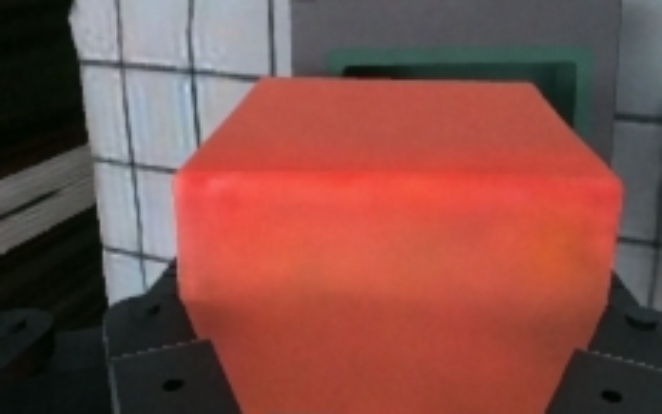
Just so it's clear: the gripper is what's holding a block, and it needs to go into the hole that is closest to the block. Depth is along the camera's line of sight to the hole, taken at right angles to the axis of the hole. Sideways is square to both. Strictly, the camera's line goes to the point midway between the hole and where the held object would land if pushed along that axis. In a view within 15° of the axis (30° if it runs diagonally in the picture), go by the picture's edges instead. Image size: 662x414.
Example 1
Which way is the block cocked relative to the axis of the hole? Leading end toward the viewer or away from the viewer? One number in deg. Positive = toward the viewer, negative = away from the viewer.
0

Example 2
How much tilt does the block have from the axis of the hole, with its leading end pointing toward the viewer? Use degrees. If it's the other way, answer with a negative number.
0

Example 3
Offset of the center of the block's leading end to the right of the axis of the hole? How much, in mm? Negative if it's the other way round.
-20.2

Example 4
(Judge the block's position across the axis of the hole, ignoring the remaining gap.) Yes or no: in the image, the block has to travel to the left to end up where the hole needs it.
No

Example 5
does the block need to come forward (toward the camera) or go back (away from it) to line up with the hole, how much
back, 12.2 mm

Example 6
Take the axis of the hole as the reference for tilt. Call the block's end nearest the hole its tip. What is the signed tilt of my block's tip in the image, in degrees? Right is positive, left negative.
9°

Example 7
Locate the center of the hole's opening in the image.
(460, 178)

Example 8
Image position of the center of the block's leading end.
(392, 205)

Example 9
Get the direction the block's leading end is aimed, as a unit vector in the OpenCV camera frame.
[0.02, -0.28, 0.96]

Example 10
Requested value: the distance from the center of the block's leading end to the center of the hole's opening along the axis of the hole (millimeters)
22.6 mm

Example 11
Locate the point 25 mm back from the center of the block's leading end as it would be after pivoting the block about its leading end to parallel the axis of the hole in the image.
(407, 241)
